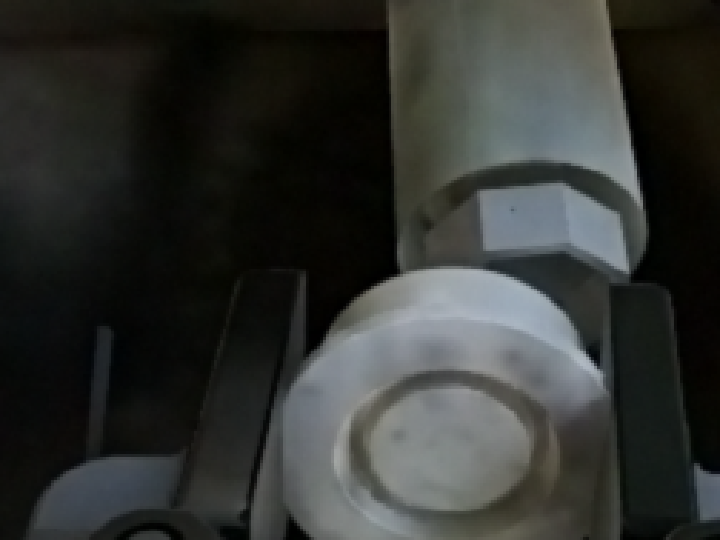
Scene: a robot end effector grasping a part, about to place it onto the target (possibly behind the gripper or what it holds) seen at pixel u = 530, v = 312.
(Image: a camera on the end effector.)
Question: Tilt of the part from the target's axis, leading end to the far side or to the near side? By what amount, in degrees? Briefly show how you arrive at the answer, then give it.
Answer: If it were straight, the part would be seen about 54° from end-on
It's seen about 41° from end-on
Its back end leans 54 - 41 = 13° to the near side, so its leading end points to the far side
Answer: far side, 13 degrees

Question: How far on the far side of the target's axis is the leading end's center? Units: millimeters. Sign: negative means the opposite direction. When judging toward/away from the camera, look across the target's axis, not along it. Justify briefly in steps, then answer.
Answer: Leading end at (453, 375), target at (530, 312)
Gap along the axis ≈ 6.0 mm
Pushed straight on, it lands at (450, 328)
Its miss has a component of 6.9 px to the far side
Scale that way ≈ 5.82 px/mm
Offset = 6.9 / 5.82 = 1.2 mm
Answer: 1.2

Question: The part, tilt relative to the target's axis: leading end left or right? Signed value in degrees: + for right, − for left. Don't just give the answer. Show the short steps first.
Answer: Leading end at (453, 375)
10 mm back along its center line: (449, 442)
If it were straight, that would be at (459, 458)
The difference has a component of 8.2 px left
At about 10.05 px/mm, that's 8.2 / 10.05 = 0.8 mm
Its back end leans asin(0.8 / 10) = 5° that way, so its leading end points right
Answer: 5
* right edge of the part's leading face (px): (588, 366)
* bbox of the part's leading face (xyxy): [318, 266, 587, 477]
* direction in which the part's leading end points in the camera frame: [-0.04, -0.43, 0.90]
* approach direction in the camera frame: [-0.13, -0.62, 0.77]
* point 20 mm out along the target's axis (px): (549, 475)
